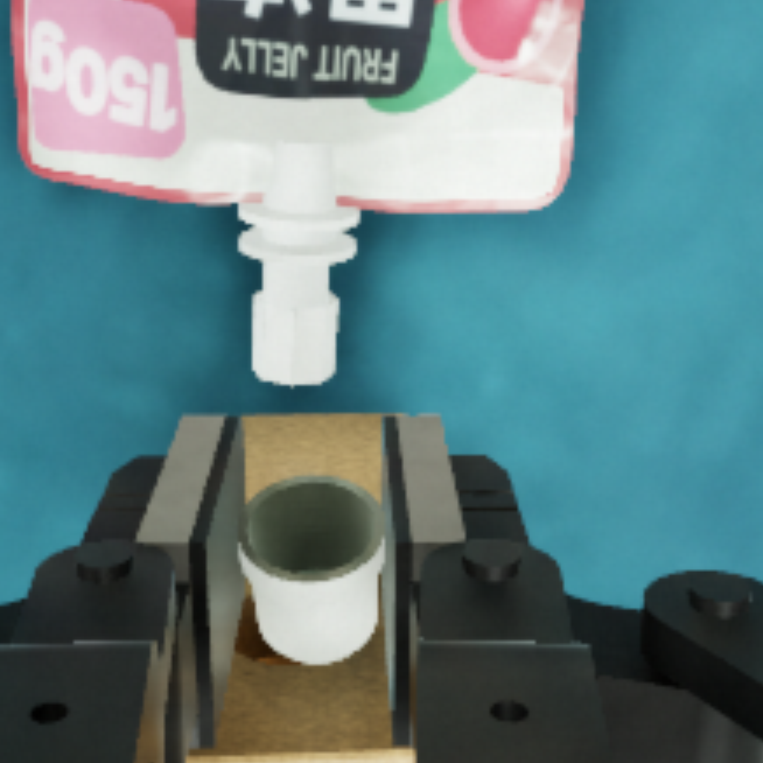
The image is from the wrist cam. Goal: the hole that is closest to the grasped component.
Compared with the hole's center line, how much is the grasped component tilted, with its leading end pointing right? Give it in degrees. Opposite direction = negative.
+4

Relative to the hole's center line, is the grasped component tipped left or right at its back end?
Left

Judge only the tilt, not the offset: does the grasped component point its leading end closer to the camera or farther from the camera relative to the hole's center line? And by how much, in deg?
Farther, 17°

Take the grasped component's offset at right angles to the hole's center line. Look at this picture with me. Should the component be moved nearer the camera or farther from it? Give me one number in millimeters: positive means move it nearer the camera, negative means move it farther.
-2.6 mm

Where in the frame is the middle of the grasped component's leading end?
(318, 624)

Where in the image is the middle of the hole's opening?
(287, 625)

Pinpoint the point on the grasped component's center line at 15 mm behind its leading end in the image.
(312, 537)

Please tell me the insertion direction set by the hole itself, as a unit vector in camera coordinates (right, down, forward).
[-0.03, 0.91, 0.40]

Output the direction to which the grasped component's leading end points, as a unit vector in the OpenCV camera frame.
[0.04, 0.75, 0.65]

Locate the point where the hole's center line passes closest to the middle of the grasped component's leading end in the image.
(287, 612)

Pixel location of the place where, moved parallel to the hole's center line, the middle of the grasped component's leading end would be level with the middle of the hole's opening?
(318, 638)

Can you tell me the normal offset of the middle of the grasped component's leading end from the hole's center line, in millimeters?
4.6 mm
